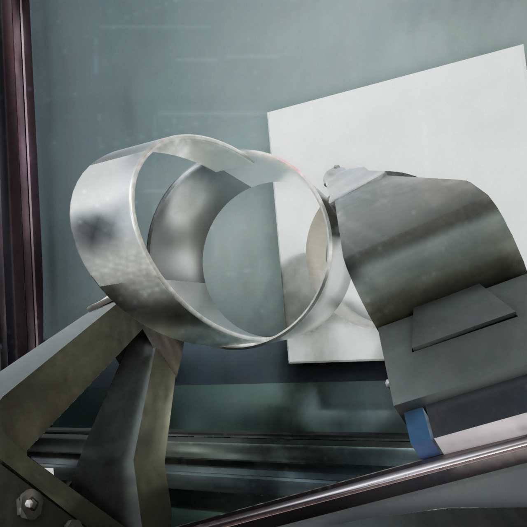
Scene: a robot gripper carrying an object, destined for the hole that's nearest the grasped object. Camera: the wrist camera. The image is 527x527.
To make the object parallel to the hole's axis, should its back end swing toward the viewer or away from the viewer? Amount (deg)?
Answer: 5° away

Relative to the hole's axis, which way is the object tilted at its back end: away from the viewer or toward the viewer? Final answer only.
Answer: Toward

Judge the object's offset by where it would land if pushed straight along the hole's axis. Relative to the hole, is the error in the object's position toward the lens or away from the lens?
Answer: Away from the lens

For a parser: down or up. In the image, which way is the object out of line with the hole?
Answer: down

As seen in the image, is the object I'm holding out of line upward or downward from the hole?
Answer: downward

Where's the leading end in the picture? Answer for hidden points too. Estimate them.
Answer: (273, 258)

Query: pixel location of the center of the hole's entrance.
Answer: (380, 250)

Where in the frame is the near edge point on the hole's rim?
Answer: (464, 265)

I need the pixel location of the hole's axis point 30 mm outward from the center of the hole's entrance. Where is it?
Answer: (356, 242)

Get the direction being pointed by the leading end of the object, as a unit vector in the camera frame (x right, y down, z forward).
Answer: [0.34, 0.08, 0.94]

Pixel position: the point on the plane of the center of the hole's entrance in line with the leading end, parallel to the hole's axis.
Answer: (305, 263)
